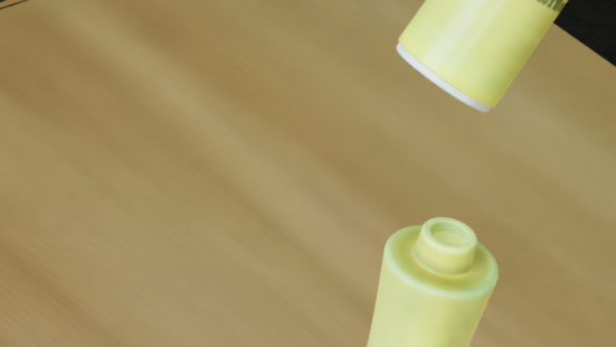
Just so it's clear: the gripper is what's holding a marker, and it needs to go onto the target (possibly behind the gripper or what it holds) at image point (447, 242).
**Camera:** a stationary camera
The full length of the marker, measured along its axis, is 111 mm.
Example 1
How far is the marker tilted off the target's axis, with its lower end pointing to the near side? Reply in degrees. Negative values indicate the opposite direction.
24

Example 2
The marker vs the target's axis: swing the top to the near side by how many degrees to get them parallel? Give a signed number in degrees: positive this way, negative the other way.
24

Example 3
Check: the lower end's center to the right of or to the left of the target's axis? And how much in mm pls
8.0 mm left

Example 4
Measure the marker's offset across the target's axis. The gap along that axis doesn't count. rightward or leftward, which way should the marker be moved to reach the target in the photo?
rightward

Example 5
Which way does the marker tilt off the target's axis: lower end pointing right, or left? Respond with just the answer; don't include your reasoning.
left

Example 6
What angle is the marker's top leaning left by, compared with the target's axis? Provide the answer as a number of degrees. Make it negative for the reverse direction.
-19

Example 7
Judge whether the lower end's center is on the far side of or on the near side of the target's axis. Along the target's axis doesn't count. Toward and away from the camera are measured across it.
far side

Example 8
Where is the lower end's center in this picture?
(441, 80)

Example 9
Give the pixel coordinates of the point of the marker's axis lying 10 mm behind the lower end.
(478, 27)

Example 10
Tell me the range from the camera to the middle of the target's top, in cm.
52.2 cm

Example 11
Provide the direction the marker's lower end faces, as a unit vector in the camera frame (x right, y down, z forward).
[-0.57, 0.80, 0.19]

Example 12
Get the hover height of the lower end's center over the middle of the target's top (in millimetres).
24.9

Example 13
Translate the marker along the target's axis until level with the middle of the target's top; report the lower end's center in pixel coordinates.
(404, 208)

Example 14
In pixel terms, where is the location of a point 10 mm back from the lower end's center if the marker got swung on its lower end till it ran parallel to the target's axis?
(456, 26)
